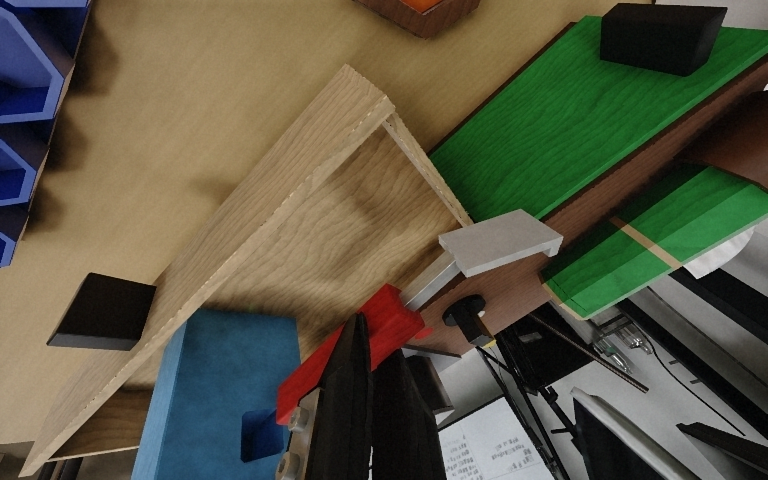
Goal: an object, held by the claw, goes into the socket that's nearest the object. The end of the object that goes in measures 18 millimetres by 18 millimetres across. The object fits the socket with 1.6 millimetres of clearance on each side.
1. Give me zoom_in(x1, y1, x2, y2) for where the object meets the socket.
zoom_in(220, 360, 340, 480)
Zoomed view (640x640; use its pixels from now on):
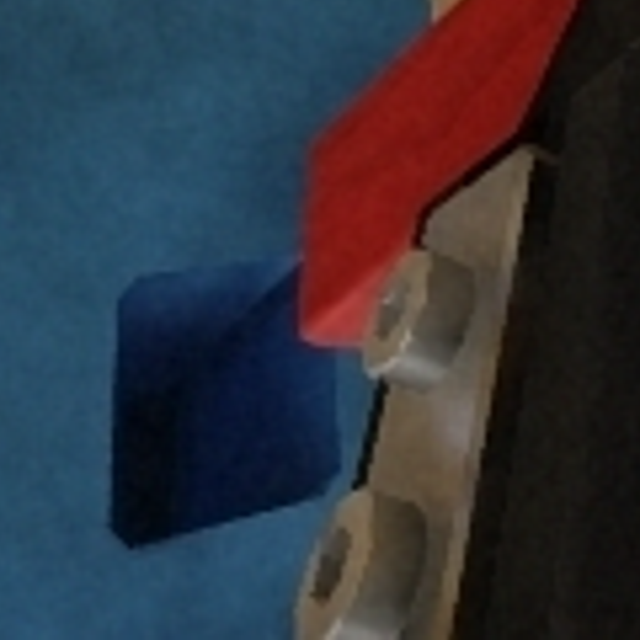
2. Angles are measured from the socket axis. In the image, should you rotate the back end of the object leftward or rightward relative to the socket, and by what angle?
Leftward, 3°
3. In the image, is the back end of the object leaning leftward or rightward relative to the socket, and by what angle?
Rightward, 3°
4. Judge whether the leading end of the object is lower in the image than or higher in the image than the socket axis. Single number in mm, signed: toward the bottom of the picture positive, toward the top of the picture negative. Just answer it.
-3.5
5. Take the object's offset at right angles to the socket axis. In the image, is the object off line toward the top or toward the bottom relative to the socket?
Toward the top
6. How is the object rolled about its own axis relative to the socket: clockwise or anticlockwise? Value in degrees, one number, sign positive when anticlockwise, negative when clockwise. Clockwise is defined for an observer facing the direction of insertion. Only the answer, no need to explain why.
-9
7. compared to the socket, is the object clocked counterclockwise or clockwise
clockwise
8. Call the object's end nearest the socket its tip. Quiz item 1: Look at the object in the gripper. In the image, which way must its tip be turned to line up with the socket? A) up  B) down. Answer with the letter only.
A
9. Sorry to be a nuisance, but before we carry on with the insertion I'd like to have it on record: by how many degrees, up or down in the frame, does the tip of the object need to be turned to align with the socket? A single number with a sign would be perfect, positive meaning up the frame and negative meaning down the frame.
+5°
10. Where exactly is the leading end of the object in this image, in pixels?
(385, 246)
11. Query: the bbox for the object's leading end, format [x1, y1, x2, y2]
[287, 135, 470, 360]
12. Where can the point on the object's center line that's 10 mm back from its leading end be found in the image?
(448, 189)
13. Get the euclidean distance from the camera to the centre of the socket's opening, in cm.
17.4 cm
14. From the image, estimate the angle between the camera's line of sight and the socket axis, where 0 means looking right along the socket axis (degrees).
28
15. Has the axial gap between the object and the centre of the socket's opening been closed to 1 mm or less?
no
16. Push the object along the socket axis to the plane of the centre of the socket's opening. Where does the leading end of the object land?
(264, 353)
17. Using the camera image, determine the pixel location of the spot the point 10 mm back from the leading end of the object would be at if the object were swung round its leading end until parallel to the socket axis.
(440, 196)
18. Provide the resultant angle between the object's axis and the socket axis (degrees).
6
